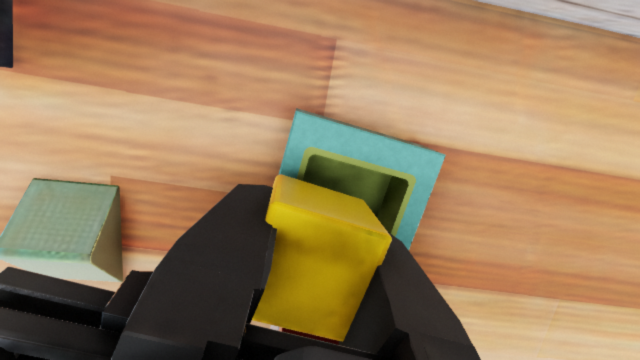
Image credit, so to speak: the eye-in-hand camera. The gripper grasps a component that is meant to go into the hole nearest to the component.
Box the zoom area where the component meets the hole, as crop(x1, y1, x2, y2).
crop(100, 0, 460, 360)
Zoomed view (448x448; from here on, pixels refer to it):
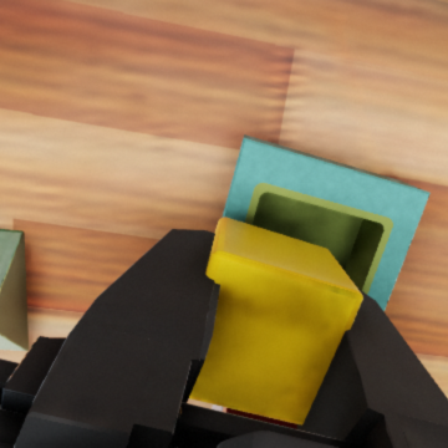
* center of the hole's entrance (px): (305, 268)
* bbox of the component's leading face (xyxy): [185, 214, 331, 350]
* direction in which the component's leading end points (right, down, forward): [-0.09, -0.23, 0.97]
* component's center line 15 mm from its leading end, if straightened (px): (260, 313)
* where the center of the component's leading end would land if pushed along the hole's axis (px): (257, 281)
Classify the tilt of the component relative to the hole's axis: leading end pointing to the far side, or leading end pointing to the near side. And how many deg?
1 deg to the far side
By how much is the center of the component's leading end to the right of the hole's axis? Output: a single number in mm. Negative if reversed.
-13
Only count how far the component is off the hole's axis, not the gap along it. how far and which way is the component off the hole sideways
13 mm left
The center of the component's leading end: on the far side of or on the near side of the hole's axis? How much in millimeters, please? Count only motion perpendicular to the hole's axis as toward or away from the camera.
0 mm
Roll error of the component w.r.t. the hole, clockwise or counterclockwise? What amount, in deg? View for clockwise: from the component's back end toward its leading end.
3 deg clockwise
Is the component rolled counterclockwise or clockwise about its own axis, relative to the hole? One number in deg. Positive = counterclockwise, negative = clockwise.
-3
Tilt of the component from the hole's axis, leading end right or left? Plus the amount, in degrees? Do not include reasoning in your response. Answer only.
1 deg left
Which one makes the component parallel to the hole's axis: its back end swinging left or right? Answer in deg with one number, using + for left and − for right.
1
